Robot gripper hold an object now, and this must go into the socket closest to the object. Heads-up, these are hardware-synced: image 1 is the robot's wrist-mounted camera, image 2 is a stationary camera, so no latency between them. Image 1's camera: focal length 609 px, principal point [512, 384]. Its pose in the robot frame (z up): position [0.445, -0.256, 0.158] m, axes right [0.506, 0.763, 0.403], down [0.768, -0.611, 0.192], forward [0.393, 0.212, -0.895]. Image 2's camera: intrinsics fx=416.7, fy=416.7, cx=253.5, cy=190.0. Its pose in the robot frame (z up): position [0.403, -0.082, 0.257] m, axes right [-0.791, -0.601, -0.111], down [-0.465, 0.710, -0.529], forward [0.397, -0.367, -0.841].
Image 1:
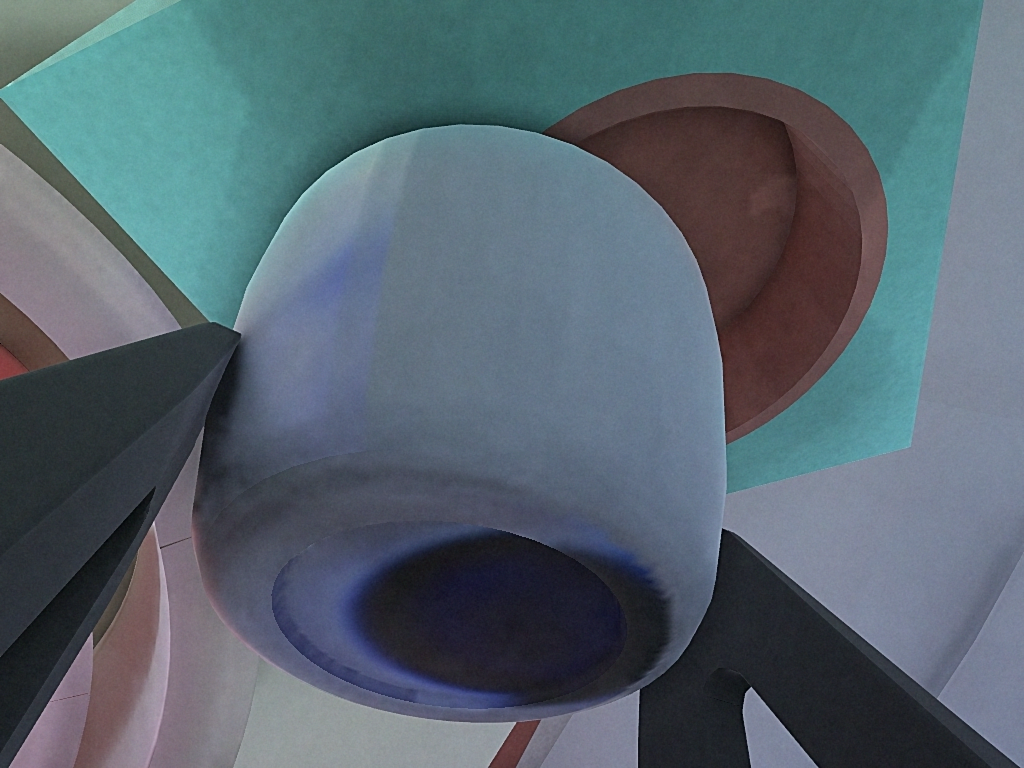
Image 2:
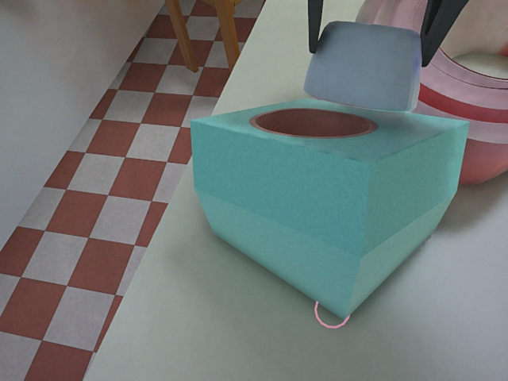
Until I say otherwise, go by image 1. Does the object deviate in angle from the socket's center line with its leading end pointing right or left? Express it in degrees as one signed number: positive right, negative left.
6

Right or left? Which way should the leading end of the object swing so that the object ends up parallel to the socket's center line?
left

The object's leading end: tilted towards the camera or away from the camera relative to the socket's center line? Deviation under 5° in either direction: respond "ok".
ok

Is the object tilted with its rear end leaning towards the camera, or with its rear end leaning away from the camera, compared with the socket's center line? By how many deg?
towards, 4°

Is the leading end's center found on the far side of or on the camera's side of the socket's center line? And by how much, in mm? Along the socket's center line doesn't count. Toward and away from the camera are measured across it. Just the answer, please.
camera's side, 9.1 mm

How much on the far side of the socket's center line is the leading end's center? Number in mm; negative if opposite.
-9.1
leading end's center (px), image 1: [475, 371]
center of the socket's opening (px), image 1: [643, 335]
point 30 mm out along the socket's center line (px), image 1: [697, 489]
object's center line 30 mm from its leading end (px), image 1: [449, 558]
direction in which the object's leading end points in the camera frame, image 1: [0.05, -0.67, 0.75]
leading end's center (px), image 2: [357, 99]
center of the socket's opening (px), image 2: [312, 120]
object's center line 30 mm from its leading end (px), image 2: [368, 43]
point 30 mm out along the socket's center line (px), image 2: [315, 64]
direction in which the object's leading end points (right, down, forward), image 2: [-0.12, 0.93, 0.36]
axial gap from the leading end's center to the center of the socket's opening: 10.3 mm
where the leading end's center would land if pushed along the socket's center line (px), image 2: [355, 117]
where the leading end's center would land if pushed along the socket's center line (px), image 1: [473, 326]

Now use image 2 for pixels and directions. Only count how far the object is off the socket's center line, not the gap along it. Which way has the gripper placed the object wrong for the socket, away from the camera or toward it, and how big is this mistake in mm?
Away from the camera, 12.9 mm.

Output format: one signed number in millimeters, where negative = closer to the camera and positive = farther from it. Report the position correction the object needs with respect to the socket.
-12.9
